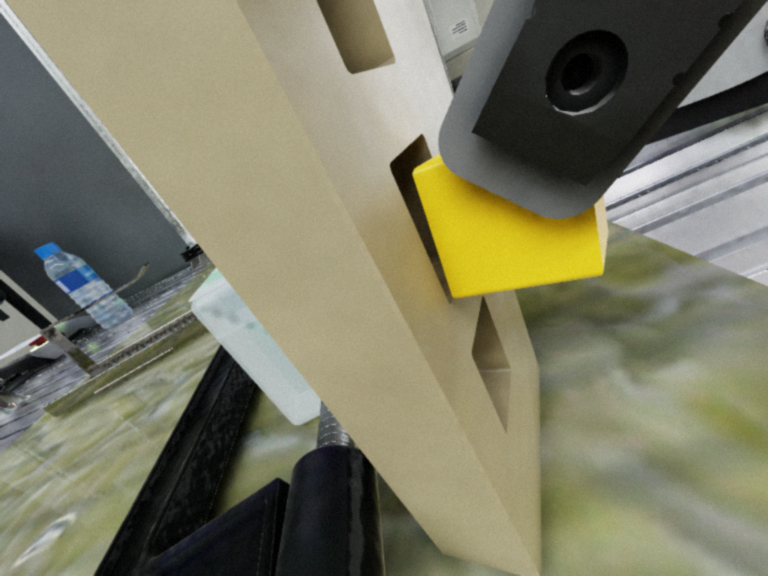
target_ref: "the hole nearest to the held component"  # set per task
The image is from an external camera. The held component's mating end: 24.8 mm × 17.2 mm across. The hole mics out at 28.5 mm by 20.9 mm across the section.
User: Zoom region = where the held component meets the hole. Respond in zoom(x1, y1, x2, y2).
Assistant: zoom(270, 80, 600, 410)
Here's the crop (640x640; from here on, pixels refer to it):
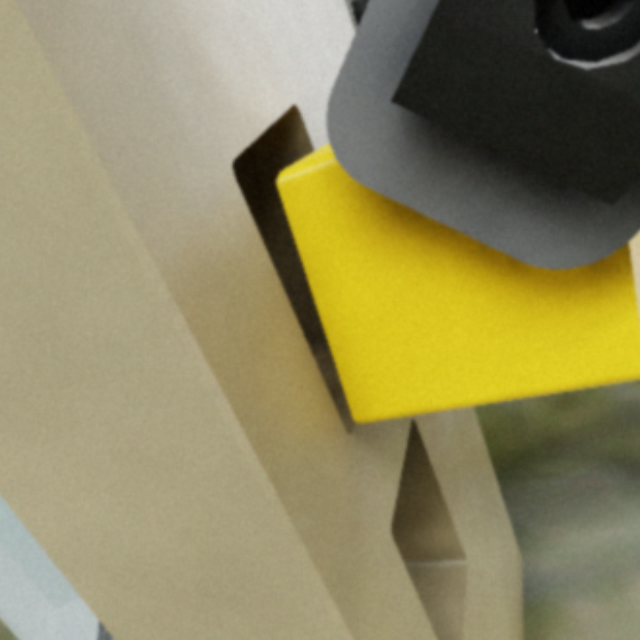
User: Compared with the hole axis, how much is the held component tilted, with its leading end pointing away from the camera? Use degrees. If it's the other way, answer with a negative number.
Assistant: -1
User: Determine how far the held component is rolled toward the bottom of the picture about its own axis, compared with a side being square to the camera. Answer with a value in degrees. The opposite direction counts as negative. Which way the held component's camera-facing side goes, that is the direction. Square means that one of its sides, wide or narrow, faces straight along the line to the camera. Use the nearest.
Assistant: +14
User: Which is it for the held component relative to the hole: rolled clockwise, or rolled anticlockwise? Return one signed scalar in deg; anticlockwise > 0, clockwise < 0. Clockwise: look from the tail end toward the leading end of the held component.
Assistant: -8
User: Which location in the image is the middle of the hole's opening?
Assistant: [322, 267]
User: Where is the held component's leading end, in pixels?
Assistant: [339, 280]
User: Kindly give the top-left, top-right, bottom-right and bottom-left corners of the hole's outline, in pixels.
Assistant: [229, 164], [296, 101], [382, 333], [350, 440]
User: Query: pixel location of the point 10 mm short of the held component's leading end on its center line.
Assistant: [441, 254]
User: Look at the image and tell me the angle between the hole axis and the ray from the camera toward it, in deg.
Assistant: 70°
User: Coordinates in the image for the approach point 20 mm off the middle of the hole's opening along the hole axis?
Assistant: [540, 202]
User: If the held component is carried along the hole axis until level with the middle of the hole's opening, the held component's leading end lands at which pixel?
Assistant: [327, 284]
